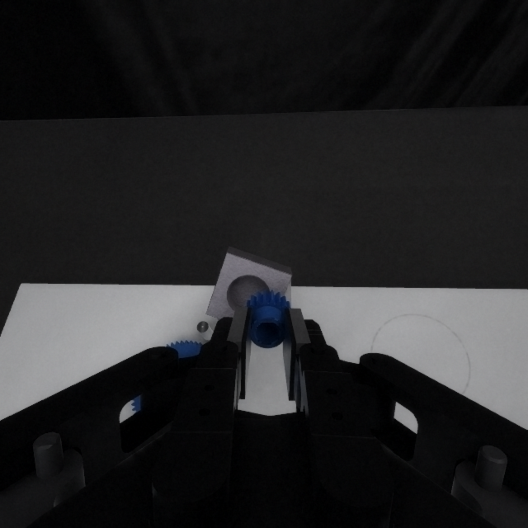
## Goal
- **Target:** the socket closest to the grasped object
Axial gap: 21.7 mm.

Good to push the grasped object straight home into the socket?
Not yet. Tilt the grasped object's rear end 6° towards the camera, pivoting on its leading end. Shift the grasped object 10 mm left and 1 mm away from the camera. Then guide it straight in.
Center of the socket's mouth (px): (248, 296)
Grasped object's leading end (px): (267, 310)
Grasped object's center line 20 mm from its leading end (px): (267, 332)
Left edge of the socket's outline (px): (226, 294)
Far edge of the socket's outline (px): (247, 316)
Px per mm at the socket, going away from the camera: 1.8
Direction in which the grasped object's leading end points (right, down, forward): [0.01, -0.35, 0.94]
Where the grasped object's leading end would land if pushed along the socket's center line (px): (267, 295)
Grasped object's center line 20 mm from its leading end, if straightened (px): (268, 328)
